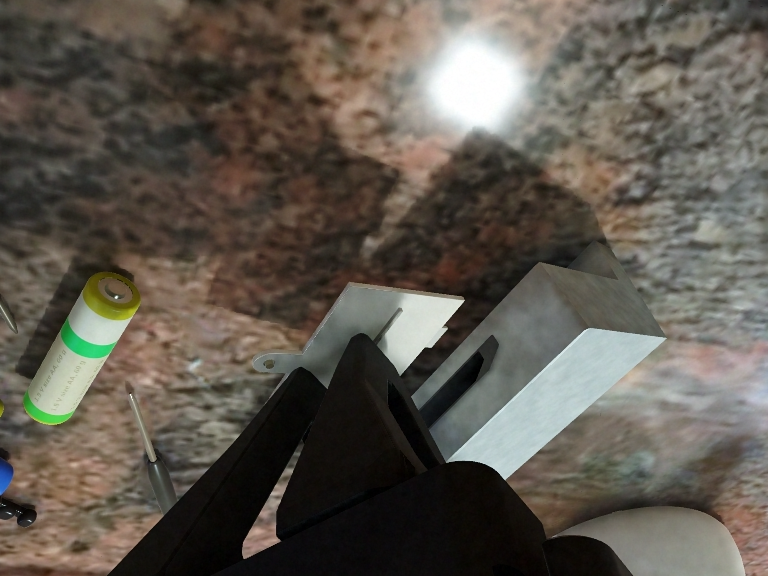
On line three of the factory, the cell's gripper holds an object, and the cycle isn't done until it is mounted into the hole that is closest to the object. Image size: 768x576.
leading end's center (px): (410, 370)
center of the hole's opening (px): (412, 431)
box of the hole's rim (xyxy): [351, 352, 479, 494]
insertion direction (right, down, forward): [0.71, 0.11, 0.70]
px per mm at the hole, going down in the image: 3.9
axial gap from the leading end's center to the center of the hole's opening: 3.3 mm
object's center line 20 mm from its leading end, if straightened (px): (354, 367)
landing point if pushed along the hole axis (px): (419, 370)

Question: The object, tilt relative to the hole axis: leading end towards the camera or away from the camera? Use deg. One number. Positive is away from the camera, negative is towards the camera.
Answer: -12

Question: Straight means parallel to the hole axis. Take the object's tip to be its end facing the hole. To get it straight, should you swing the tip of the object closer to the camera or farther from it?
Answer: farther

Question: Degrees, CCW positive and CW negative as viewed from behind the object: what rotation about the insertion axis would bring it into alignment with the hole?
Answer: 4°

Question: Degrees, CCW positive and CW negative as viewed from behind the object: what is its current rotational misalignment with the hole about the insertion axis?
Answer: -4°

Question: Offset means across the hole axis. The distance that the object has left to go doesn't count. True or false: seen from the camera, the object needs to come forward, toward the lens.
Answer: False

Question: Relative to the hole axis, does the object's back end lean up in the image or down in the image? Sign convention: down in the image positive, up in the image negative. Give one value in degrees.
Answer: -2

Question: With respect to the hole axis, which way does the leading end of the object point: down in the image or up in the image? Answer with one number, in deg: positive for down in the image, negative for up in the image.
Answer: 2
